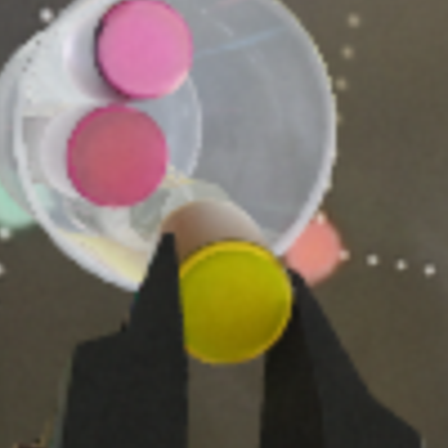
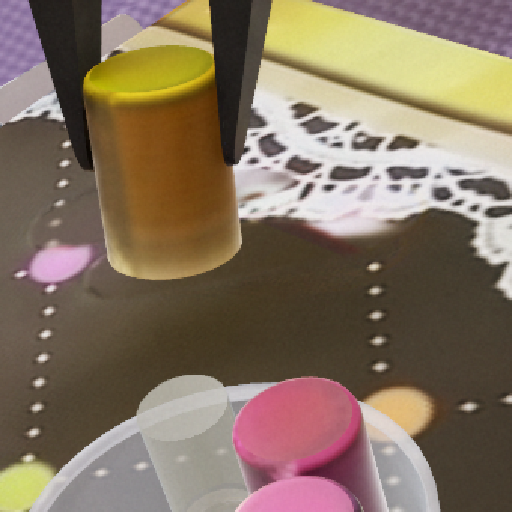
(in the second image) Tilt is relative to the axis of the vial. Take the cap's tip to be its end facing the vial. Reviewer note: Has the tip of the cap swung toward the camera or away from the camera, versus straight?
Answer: The tip has swung 9.3° toward the camera.
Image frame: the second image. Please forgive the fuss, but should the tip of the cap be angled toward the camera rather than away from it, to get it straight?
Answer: No
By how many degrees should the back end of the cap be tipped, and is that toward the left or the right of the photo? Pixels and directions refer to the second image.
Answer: 10.0°, toward the left.
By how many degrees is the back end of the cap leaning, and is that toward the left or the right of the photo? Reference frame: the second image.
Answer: 10.0°, toward the right.
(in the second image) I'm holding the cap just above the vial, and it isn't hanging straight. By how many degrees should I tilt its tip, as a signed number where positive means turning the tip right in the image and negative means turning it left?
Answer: 10.0°
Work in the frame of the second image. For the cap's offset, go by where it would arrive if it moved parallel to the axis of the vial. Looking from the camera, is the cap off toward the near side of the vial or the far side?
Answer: Far side
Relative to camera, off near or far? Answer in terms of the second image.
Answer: Far
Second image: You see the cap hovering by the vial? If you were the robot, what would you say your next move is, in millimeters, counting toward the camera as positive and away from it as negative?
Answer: +3.3 mm
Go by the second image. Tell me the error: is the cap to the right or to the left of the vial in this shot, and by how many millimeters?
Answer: To the right, 5.8 millimeters
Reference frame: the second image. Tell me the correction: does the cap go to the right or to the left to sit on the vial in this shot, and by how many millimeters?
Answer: To the left, 5.8 millimeters
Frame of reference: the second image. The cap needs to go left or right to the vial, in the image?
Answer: Left
